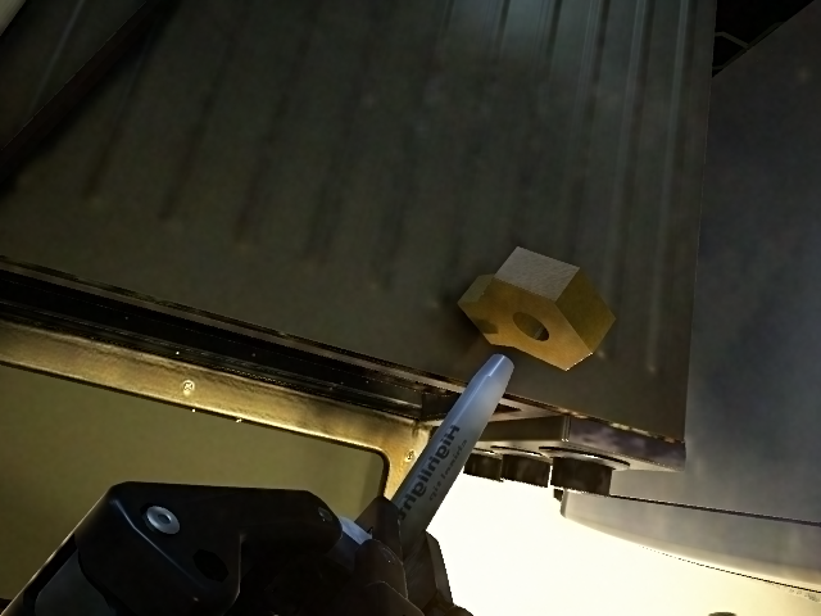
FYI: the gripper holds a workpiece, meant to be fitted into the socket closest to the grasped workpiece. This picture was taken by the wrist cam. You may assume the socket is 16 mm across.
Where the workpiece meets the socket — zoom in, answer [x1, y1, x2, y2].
[410, 290, 600, 480]
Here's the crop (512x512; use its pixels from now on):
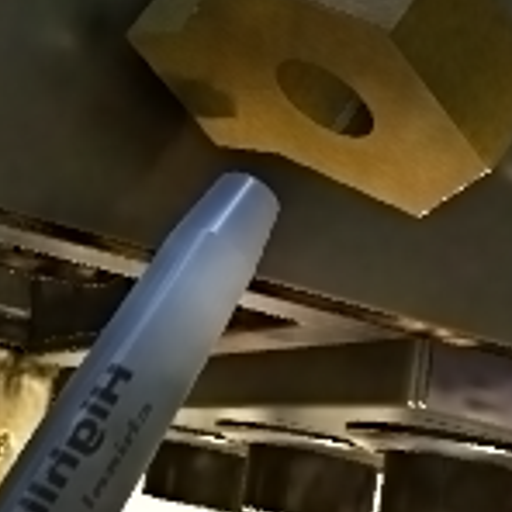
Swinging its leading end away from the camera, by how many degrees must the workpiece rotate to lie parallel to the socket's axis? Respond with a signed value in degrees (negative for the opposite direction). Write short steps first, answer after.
If it were straight, the workpiece would be seen about 68° from end-on
It's seen about 57° from end-on
Its tail end leans 68 - 57 = 11° nearer to the camera, so its leading end points further from the camera
=> -11
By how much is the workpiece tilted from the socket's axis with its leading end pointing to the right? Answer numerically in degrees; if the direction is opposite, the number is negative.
-4
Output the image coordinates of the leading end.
[249, 194]
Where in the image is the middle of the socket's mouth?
[323, 98]
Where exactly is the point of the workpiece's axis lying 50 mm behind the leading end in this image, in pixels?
[67, 486]
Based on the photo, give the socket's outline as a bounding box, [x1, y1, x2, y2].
[275, 59, 373, 137]
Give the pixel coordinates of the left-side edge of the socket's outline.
[276, 65]
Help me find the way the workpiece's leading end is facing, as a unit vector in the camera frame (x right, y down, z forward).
[0.53, -0.66, 0.53]
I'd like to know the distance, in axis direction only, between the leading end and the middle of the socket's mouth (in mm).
17.8 mm
